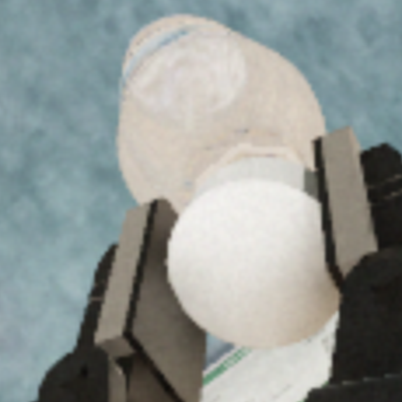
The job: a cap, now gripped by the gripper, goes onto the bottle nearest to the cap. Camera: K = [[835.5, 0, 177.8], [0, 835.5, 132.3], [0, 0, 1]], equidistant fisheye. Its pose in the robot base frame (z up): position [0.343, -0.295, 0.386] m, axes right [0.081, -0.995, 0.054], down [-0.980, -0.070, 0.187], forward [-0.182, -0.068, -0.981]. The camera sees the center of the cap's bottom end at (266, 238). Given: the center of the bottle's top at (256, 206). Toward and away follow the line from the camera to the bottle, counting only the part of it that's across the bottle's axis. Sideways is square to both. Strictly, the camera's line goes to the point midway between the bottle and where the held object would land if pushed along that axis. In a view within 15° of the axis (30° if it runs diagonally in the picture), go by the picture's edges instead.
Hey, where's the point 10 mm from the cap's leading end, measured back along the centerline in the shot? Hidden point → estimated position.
(259, 260)
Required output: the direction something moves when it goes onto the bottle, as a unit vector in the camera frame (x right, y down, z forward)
[-0.05, -0.19, 0.98]
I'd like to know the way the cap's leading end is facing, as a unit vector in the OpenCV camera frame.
[0.22, -0.25, 0.94]
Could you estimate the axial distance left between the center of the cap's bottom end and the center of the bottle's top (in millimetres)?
8
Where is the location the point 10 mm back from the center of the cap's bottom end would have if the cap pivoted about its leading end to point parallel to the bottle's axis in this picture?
(276, 257)
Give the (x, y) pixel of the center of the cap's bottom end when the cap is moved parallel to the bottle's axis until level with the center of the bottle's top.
(260, 225)
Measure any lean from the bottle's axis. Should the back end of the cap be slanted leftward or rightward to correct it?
It should be slanted rightward.
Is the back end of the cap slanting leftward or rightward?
It slants leftward.
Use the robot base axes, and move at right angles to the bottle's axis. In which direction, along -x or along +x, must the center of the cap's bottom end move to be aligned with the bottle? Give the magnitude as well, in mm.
4 mm +x
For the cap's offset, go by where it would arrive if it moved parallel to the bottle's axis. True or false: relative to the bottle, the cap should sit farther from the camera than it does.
False
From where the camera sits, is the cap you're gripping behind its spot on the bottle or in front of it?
Behind
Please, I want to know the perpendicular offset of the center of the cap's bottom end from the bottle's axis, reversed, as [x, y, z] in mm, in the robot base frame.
[3.6, 1.0, 0.0]
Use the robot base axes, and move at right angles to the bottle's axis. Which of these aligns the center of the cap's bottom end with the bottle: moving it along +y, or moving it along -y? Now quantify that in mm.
1 mm +y
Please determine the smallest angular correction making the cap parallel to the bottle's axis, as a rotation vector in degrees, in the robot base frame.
[15, 5, 0]
